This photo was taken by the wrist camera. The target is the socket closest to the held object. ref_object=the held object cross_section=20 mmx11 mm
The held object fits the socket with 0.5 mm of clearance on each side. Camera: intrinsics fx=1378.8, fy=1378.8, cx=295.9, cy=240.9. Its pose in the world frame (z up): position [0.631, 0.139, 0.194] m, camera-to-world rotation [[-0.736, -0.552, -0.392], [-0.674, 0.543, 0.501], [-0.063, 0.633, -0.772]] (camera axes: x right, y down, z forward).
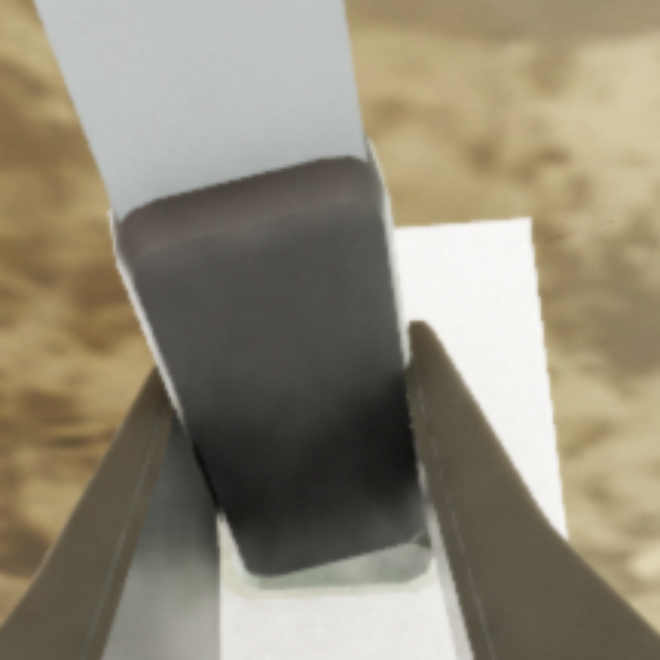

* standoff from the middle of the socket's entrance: 2.9 mm
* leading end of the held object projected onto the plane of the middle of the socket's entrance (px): [334, 537]

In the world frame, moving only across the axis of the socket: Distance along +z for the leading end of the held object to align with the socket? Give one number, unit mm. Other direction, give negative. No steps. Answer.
-0.5
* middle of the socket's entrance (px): [332, 532]

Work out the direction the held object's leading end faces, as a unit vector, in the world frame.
[-0.74, 0.63, -0.23]

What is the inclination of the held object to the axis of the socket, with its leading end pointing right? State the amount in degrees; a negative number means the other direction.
0

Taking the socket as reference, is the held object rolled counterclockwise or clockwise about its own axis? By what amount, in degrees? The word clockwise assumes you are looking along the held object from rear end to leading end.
counterclockwise, 12°

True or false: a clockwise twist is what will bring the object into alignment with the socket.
True
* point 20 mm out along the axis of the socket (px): [306, 436]
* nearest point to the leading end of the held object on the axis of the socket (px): [329, 519]
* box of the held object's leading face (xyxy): [241, 468, 422, 583]

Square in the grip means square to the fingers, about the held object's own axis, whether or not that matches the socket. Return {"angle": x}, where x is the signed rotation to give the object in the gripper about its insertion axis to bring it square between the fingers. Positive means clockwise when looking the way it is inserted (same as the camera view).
{"angle": 7}

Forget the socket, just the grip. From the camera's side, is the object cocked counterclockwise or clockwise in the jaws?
counterclockwise

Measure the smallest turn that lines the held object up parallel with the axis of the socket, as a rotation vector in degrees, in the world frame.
[0, 0, 0]

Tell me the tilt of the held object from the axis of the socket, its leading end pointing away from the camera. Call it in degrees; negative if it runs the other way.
0
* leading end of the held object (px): [331, 524]
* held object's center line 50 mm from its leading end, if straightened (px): [248, 219]

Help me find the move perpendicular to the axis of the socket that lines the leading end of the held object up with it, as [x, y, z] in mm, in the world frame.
[0.3, 0.1, -0.5]
